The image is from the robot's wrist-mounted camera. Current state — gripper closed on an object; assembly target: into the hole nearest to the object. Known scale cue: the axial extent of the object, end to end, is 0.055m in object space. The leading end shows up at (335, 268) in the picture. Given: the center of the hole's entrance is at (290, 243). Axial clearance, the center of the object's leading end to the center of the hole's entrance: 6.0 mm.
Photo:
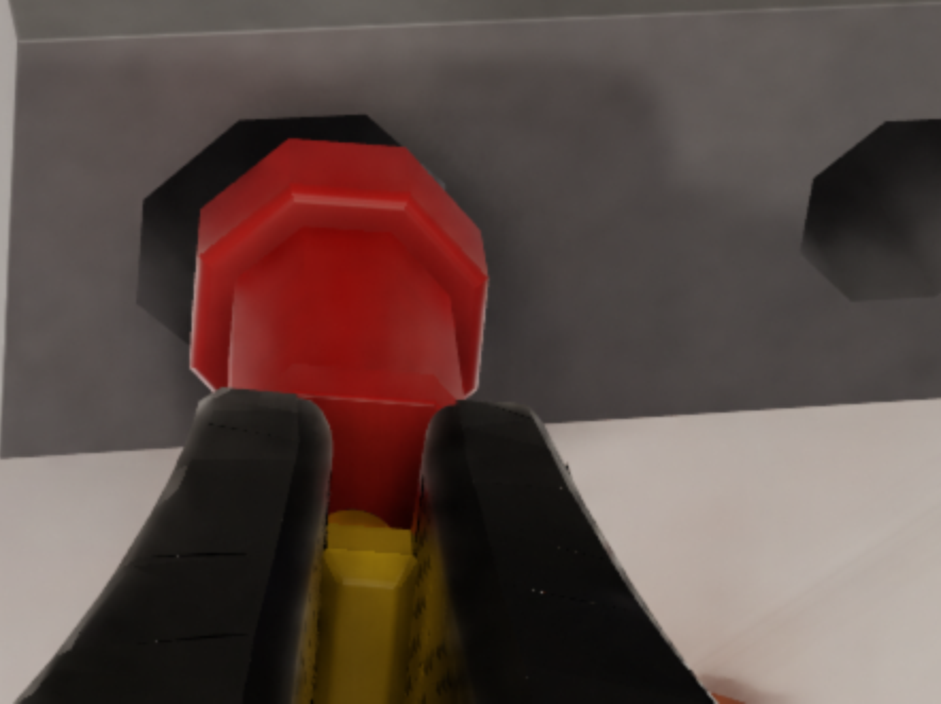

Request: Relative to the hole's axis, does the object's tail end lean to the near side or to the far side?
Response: Near side
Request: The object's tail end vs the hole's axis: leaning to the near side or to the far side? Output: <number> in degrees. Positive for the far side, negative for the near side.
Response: -17.1
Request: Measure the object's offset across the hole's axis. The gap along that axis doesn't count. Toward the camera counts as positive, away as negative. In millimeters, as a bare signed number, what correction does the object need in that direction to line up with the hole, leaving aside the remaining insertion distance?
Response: -1.7
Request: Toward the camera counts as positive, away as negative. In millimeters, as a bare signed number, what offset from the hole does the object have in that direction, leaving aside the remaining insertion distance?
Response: 1.7
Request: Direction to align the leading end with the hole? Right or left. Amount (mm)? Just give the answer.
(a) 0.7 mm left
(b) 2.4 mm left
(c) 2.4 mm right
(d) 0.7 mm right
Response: b
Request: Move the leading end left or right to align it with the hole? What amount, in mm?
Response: 2.4 mm left
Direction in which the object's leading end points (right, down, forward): [0.03, -0.22, 0.97]
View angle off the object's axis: 23.3 degrees
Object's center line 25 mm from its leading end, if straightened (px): (419, 517)
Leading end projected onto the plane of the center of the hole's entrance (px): (317, 215)
